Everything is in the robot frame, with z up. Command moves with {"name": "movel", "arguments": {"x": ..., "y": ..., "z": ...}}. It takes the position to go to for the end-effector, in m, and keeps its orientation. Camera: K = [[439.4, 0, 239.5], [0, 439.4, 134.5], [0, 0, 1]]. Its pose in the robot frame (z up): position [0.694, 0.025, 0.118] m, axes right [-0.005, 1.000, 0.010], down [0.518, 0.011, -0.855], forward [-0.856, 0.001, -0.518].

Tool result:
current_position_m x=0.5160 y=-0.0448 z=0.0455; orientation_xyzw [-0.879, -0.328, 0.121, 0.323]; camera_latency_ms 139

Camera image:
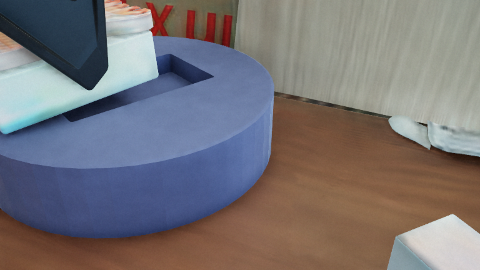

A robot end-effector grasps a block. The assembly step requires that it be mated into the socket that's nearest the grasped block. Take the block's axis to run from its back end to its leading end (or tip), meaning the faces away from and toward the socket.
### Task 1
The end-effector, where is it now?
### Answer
x=0.5160 y=-0.0448 z=0.0455
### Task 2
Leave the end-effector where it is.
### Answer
{"name": "movel", "arguments": {"x": 0.5160, "y": -0.0448, "z": 0.0455}}
